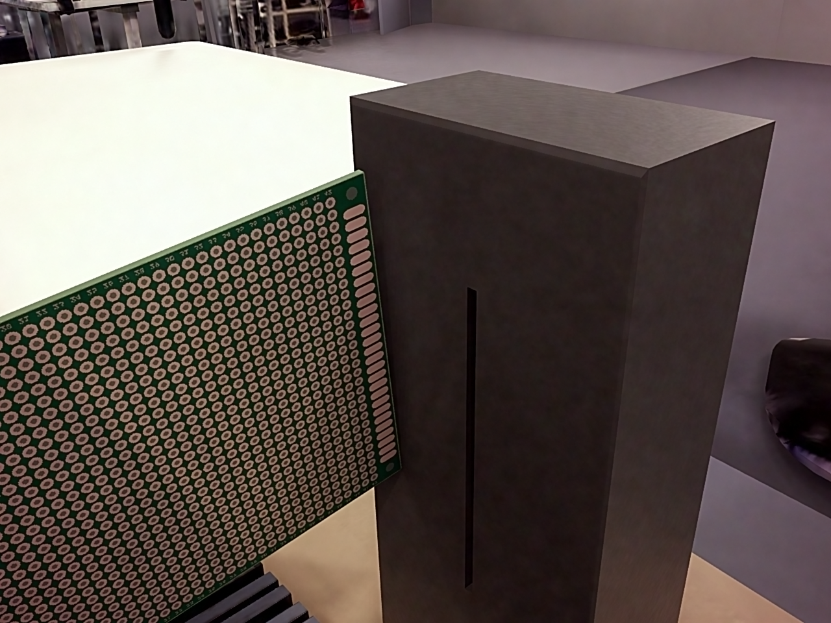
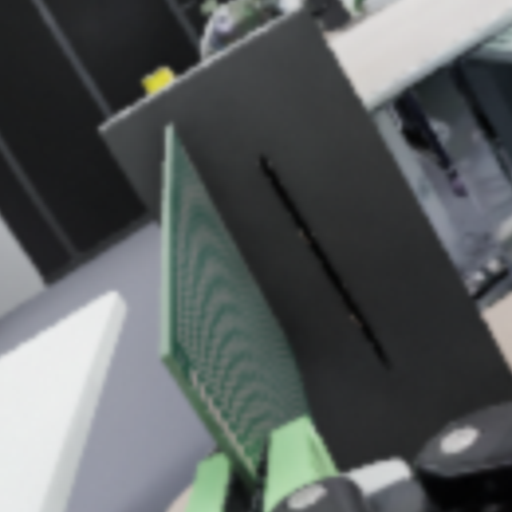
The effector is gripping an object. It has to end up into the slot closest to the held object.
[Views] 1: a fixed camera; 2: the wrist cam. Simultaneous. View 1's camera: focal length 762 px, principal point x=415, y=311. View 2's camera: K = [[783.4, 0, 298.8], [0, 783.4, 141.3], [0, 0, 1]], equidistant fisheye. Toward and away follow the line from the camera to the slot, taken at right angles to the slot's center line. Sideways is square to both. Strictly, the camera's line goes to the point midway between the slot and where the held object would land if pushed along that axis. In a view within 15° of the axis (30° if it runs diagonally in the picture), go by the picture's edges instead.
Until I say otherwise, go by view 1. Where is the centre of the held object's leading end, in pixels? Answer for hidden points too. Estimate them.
x=383, y=340
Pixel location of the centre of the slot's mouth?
x=470, y=457
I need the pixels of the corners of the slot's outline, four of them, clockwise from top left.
x=467, y=286, x=476, y=291, x=472, y=594, x=464, y=588
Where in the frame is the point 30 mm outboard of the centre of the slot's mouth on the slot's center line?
x=359, y=525
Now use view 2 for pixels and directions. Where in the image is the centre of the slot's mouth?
x=328, y=268
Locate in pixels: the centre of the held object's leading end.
x=232, y=245
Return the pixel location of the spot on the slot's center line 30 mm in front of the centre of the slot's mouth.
x=347, y=299
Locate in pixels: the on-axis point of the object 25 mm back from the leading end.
x=239, y=283
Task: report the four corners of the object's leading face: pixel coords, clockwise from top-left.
x=166, y=127, x=171, y=124, x=292, y=348, x=287, y=350
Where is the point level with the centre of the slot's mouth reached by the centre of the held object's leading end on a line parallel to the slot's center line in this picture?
x=231, y=240
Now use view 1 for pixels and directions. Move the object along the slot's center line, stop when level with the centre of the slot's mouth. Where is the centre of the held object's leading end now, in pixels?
x=405, y=330
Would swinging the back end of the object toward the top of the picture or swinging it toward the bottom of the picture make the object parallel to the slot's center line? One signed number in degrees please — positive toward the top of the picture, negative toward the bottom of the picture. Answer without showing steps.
+3
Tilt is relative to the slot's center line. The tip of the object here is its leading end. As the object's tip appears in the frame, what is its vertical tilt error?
Tip tilted up
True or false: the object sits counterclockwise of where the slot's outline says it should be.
False.
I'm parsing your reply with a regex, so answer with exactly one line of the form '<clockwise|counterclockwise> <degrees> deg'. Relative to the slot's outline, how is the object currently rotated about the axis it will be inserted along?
clockwise 5 deg
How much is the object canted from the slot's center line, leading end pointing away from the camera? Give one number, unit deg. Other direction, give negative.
-8
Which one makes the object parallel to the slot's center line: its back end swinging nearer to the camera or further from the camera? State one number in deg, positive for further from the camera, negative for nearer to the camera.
-8
